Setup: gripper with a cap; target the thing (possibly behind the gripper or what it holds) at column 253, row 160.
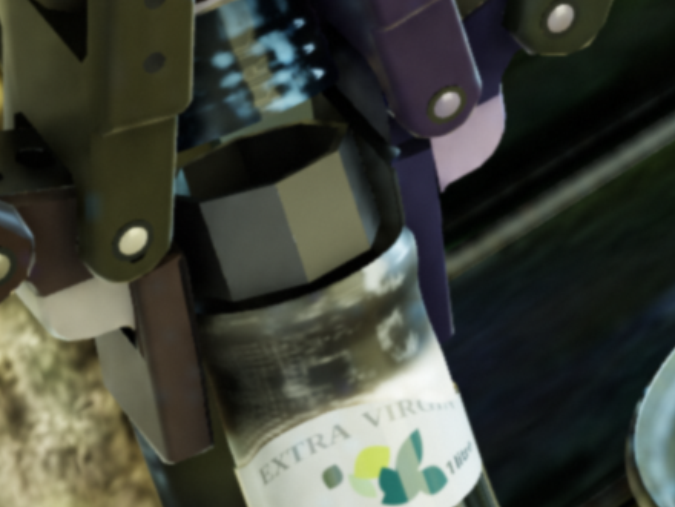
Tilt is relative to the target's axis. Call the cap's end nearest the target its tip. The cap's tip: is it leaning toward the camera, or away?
toward
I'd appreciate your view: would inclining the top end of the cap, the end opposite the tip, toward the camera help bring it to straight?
Yes
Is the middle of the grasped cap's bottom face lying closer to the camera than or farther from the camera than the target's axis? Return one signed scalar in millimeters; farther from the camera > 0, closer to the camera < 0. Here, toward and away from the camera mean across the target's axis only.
2.9
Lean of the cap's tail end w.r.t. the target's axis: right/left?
Left
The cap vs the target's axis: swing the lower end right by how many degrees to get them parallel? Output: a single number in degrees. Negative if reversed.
-3
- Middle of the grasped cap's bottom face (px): (226, 121)
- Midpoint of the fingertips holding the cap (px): (278, 367)
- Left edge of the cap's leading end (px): (111, 166)
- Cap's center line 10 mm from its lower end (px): (198, 51)
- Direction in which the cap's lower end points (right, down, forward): [0.36, 0.93, 0.12]
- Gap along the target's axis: 5.3 mm
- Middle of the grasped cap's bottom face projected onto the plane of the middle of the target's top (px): (239, 158)
